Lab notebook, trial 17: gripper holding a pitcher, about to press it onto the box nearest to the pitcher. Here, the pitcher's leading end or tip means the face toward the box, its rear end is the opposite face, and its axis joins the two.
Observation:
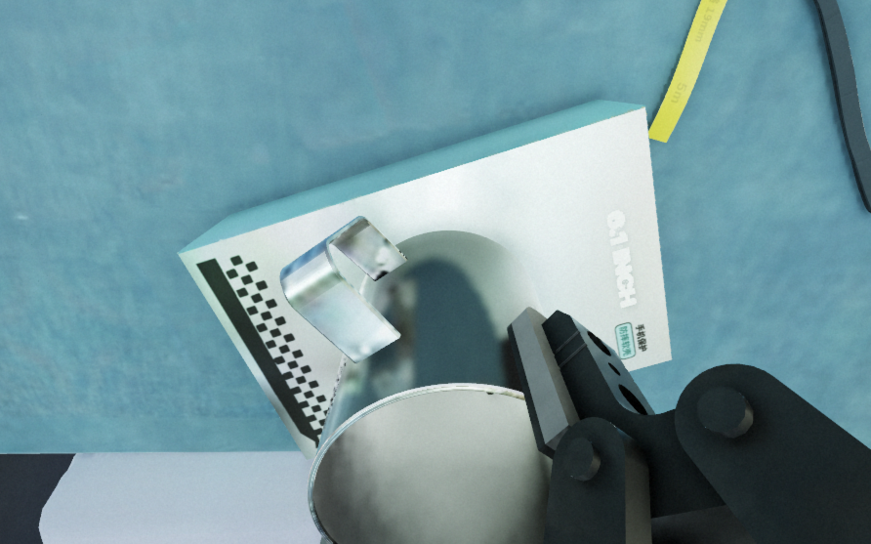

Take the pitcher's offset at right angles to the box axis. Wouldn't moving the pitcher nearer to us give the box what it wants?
No
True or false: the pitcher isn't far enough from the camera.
True
